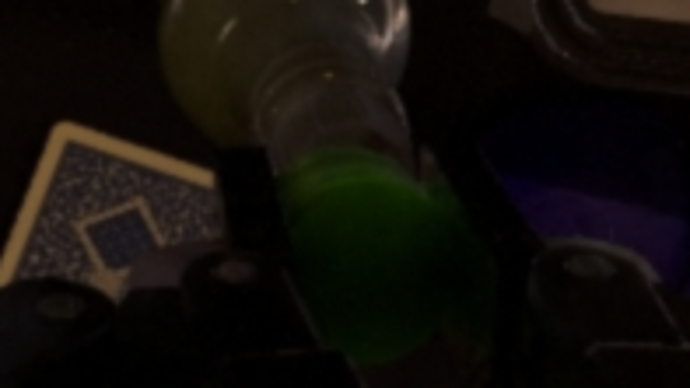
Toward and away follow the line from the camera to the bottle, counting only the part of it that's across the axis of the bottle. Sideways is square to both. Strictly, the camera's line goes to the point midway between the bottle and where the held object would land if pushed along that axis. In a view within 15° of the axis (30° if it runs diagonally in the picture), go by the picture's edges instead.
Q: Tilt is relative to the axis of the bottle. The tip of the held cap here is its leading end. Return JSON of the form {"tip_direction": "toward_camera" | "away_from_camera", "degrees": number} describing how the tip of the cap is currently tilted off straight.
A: {"tip_direction": "away_from_camera", "degrees": 8.0}

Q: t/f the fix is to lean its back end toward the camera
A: false

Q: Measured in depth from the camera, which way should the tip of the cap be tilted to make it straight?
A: Toward the camera

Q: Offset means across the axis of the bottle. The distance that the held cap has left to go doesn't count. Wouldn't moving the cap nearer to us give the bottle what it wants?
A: Yes

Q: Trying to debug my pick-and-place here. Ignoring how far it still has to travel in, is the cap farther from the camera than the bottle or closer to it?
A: Farther

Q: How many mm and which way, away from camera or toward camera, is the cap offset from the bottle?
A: 4.2 mm away from the camera.

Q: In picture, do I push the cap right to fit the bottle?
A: Yes

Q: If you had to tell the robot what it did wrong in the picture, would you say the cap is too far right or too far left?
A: I'd say it's too far left.
